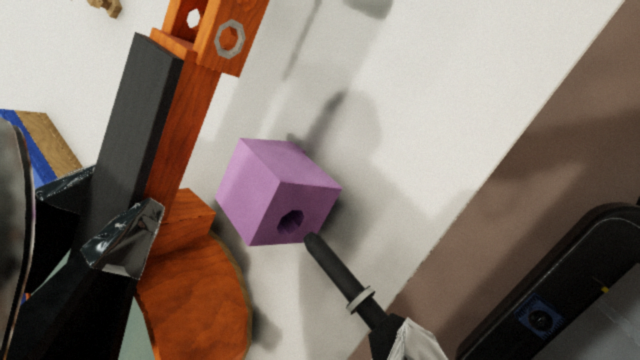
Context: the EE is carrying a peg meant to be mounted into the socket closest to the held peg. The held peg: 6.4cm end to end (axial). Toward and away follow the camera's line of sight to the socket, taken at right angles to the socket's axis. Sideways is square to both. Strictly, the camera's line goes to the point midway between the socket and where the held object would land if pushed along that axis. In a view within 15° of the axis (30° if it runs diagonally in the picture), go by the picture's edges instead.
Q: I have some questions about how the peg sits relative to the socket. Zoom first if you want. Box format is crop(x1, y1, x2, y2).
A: crop(250, 170, 380, 300)
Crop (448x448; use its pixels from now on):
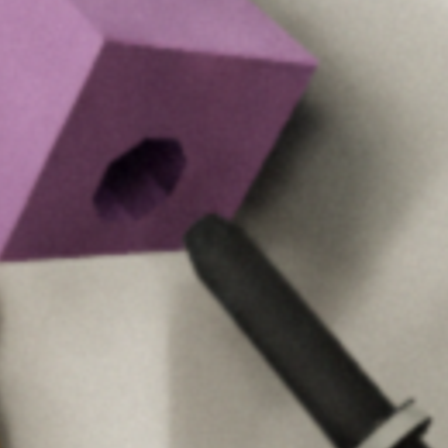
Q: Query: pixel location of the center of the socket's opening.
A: [140, 181]
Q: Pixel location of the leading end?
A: [198, 226]
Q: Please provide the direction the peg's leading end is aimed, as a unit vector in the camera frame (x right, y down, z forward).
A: [-0.62, -0.66, 0.43]
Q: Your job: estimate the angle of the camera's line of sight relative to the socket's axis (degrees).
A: 54°
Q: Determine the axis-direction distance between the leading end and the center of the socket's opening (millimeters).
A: 11.3 mm
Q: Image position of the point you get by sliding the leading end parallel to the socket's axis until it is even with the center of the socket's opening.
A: [145, 165]
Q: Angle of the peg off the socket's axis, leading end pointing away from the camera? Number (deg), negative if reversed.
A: -13
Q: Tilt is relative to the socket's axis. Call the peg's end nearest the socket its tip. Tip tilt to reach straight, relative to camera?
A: 13° away from the camera.
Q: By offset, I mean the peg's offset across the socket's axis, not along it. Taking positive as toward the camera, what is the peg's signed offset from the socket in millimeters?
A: +1.7 mm
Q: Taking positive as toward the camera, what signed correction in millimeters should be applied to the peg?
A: -1.7 mm
